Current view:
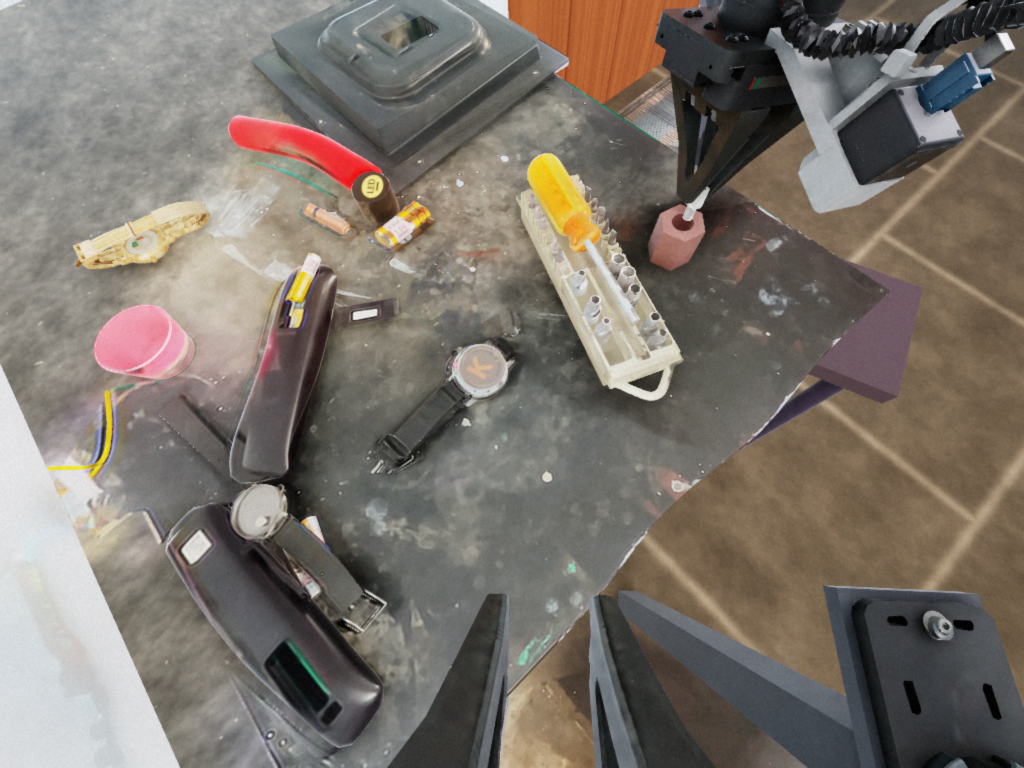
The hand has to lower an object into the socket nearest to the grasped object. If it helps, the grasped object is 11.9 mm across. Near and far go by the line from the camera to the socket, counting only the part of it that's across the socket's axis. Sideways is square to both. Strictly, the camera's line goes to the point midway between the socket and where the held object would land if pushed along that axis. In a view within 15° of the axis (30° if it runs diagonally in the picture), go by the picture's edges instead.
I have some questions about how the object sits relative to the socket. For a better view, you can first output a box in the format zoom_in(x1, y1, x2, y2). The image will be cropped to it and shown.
zoom_in(640, 170, 740, 270)
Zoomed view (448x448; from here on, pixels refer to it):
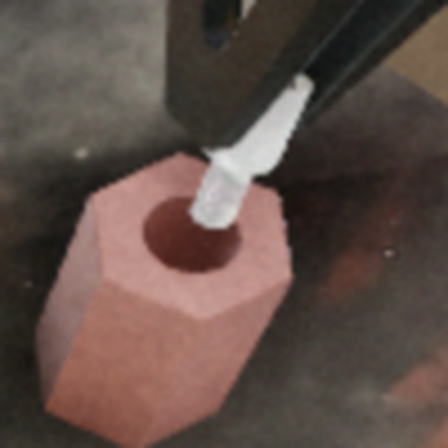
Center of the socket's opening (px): (191, 234)
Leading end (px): (209, 218)
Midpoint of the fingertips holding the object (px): (236, 122)
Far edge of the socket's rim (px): (208, 200)
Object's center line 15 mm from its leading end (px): (249, 134)
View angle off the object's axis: 64 deg
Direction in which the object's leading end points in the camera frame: [-0.09, 0.60, 0.80]
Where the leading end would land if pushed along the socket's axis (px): (193, 251)
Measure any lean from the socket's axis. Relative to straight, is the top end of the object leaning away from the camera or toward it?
It leans 18 degrees away from the camera.
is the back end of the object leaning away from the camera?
yes
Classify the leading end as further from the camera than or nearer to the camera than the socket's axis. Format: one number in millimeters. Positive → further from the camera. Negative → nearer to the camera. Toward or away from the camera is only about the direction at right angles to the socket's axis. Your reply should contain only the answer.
-3.4
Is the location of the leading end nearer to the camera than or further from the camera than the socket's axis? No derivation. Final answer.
Nearer
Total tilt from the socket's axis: 18 deg
